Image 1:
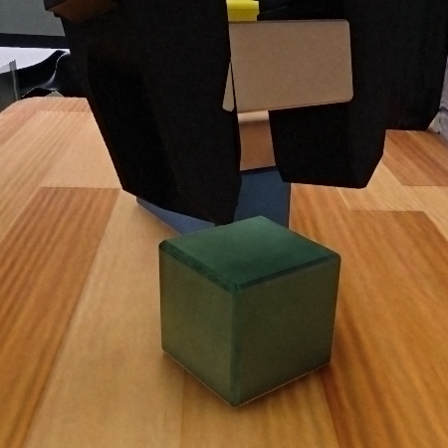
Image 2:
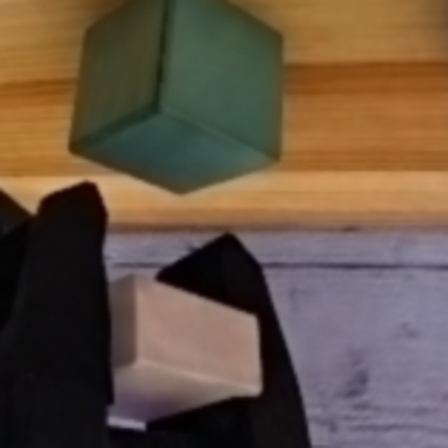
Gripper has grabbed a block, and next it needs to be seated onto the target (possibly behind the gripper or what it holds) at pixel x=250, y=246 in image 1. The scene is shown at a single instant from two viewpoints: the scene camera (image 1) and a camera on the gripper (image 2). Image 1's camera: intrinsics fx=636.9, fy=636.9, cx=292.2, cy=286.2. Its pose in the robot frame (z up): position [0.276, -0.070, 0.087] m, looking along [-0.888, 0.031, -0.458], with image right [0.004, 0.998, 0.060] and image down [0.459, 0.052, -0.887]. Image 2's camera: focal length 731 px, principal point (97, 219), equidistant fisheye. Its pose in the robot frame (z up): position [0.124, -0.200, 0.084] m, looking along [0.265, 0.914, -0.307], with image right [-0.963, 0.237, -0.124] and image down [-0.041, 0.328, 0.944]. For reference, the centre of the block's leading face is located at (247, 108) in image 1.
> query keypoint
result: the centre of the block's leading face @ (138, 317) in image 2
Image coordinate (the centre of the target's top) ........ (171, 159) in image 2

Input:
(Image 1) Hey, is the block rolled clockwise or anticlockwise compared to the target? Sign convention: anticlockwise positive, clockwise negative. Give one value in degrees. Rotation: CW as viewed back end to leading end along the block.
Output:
-5.8
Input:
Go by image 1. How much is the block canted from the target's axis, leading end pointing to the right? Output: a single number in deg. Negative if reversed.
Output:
7.2
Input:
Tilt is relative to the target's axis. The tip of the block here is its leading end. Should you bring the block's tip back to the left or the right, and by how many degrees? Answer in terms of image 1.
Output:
The left, 7.2°
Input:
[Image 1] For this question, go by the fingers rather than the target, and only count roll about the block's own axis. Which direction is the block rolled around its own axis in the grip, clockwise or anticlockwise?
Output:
clockwise
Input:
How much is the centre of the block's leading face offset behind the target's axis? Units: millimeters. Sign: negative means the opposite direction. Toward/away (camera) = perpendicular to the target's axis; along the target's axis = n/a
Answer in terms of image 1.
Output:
-2.7
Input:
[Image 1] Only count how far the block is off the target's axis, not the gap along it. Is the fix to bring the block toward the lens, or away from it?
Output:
Away from the lens, 2.7 mm.
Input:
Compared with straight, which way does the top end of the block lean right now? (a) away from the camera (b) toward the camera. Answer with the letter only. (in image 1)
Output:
a
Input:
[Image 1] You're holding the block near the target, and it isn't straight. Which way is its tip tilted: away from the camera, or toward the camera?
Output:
toward
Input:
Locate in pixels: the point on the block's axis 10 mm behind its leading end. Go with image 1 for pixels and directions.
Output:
(242, 54)
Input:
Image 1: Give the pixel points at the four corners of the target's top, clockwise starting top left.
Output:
(155, 239), (261, 213), (345, 253), (235, 290)
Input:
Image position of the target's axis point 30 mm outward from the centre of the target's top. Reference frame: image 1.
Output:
(254, 108)
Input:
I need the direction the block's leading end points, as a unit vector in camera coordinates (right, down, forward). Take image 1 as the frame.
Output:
[0.07, 0.95, 0.31]
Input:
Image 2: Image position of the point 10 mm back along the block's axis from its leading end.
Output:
(140, 372)
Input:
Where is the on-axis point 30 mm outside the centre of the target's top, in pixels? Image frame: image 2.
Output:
(155, 317)
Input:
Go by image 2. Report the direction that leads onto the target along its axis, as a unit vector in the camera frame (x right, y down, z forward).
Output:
[0.12, -0.94, 0.31]
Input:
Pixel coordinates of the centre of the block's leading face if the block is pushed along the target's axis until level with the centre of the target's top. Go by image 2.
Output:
(156, 156)
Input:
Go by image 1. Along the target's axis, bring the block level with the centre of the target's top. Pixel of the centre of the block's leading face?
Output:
(243, 251)
